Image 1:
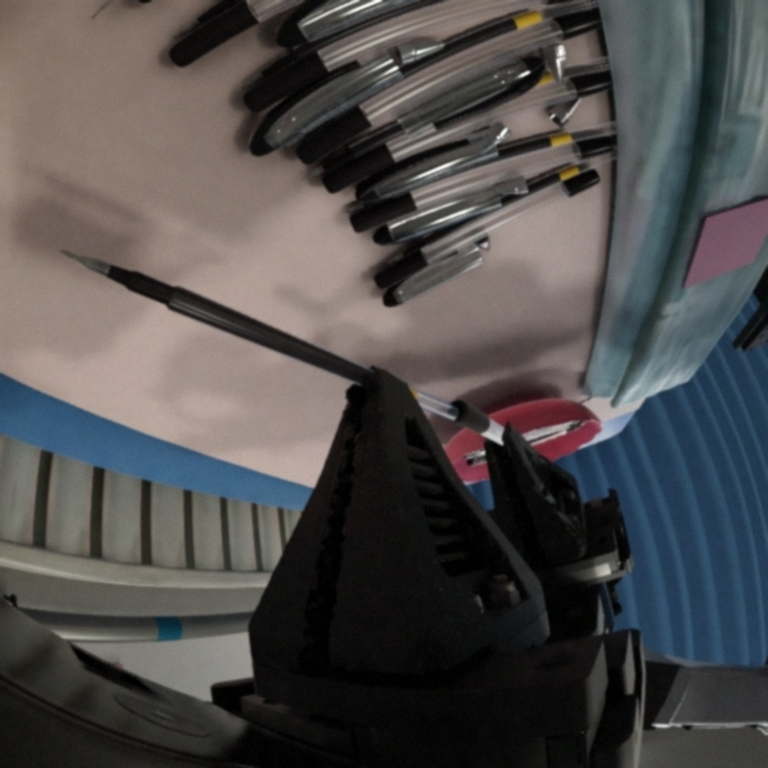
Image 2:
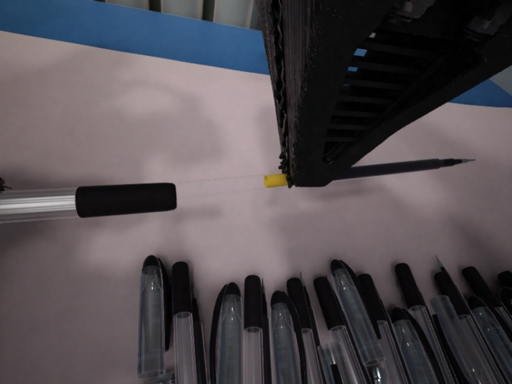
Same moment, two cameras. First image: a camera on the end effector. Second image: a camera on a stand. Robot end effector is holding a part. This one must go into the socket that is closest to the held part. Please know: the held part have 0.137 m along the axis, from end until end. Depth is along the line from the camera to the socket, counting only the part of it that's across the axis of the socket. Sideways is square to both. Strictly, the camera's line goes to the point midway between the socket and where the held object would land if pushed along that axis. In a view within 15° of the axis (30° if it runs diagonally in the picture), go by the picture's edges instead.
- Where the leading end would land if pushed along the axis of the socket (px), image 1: (454, 413)
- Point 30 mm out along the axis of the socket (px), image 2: (259, 192)

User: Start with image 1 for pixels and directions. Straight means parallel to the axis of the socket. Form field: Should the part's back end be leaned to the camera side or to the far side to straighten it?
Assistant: The back end should be leaned 3° to the far side.

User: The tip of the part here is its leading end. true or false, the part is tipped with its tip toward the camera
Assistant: false
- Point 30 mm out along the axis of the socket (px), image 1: (417, 385)
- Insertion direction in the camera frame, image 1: [0.59, 0.32, 0.74]
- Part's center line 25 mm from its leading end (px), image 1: (420, 399)
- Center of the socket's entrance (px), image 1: (456, 409)
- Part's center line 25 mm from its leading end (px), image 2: (250, 183)
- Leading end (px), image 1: (452, 413)
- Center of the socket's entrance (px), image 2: (175, 196)
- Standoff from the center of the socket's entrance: 1.3 mm

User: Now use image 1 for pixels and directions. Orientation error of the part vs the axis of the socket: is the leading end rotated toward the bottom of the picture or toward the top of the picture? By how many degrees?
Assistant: 4 deg up

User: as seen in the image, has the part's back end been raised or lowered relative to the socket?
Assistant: it's been lowered.
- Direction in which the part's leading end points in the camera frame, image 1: [0.59, 0.25, 0.77]
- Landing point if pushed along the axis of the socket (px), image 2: (175, 190)
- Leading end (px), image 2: (179, 190)

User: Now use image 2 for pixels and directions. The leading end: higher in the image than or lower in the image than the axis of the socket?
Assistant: Higher

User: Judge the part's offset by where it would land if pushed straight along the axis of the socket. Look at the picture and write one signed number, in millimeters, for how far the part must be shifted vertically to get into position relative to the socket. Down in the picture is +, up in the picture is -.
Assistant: +1.9 mm
